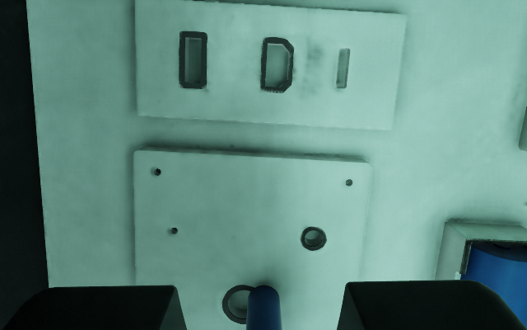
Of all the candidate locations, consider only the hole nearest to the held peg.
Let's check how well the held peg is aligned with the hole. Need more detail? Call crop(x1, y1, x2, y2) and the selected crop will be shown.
crop(220, 210, 340, 330)
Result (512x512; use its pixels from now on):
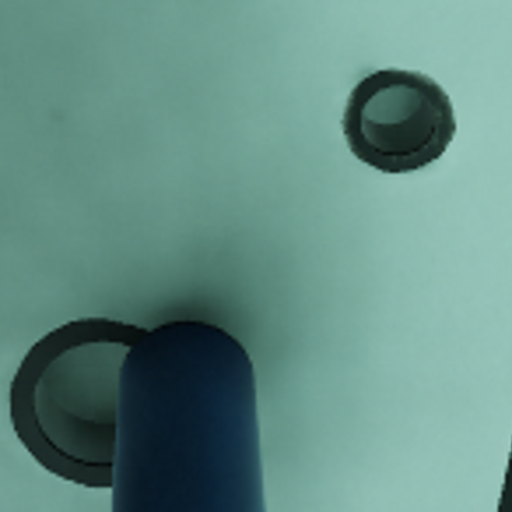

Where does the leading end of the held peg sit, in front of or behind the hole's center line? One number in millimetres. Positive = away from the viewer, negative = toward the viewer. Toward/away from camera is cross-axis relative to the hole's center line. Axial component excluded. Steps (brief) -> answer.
Leading end at x=186, y=380, hole at x=103, y=405
Gap along the axis ≈ 1.7 mm
Pushed straight in, it lands at x=186, y=372
Its miss has a component of 35.0 px toward the viewer
Scale that way ≈ 7.54 px/mm
Offset = 35.0 / 7.54 = 4.6 mm
=> -4.6

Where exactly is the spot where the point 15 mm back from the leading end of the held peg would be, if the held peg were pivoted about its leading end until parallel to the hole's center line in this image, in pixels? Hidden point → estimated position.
x=187, y=461
